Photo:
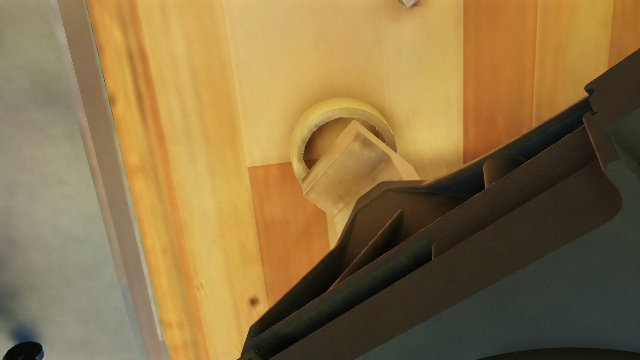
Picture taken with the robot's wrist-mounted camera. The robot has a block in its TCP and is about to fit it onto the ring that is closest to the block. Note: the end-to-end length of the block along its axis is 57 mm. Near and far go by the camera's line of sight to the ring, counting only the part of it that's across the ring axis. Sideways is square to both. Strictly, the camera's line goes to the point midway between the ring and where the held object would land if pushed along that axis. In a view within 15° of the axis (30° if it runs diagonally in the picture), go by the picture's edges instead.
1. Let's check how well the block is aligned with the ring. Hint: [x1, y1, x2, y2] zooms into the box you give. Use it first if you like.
[240, 10, 490, 260]
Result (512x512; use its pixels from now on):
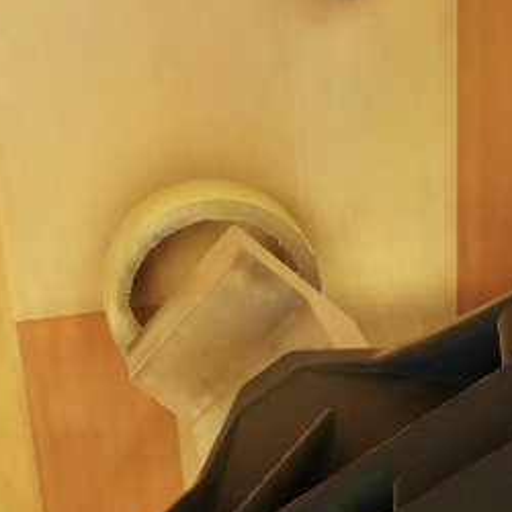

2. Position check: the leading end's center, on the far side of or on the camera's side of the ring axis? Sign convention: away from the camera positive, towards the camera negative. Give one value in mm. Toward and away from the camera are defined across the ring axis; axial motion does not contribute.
+2.2

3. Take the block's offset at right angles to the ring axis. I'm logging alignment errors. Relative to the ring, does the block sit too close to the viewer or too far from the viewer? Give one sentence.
It sits too far from the viewer.

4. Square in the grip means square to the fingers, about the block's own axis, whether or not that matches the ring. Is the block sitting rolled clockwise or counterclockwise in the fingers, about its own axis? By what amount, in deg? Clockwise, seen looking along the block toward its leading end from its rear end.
counterclockwise, 3 degrees

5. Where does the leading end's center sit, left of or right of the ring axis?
right

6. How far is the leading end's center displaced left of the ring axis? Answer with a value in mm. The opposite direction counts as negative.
-2.0

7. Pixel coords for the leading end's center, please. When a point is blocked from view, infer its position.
(239, 334)

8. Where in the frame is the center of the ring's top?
(215, 304)

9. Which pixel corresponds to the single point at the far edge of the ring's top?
(252, 395)

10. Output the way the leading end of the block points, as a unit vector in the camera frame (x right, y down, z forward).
[-0.07, -0.36, 0.93]

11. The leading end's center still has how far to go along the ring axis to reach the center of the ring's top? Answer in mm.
12.2 mm

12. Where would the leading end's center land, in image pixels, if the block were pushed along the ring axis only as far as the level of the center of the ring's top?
(229, 310)
